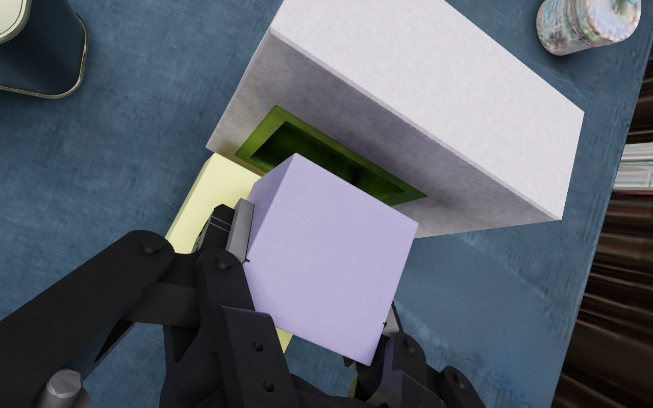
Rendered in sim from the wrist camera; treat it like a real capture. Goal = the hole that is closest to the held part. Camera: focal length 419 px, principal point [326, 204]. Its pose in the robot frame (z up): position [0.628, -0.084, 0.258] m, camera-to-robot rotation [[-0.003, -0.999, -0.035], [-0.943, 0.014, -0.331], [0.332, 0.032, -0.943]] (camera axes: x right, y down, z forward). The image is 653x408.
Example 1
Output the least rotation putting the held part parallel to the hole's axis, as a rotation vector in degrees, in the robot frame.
[0, 0, 0]

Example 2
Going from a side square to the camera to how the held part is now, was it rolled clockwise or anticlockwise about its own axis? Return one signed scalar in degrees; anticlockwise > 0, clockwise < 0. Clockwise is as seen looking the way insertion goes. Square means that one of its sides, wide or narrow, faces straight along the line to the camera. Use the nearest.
-19

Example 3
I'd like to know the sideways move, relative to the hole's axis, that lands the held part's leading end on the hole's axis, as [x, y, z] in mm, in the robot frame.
[-3.2, 3.1, -20.9]

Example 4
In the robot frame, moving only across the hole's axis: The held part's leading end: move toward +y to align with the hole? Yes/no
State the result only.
yes

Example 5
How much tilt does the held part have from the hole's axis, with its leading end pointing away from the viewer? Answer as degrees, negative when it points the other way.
-1

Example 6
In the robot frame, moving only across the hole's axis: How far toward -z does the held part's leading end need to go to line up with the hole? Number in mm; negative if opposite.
21

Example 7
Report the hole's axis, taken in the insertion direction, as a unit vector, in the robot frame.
[0.87, -0.46, -0.20]

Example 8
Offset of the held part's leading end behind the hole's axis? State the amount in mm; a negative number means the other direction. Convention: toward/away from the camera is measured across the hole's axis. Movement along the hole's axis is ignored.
-20

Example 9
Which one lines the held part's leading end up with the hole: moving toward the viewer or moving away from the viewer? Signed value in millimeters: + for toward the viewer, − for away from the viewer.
-20

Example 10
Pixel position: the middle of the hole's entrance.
[320, 173]

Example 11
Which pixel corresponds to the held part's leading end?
[329, 200]

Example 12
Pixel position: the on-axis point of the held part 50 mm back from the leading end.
[276, 327]

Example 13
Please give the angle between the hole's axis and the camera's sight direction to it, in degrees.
68°

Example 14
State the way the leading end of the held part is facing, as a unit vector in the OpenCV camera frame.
[0.37, -0.88, 0.30]

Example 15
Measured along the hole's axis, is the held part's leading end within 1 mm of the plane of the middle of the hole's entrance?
no

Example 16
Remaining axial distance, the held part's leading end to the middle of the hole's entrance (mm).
17 mm
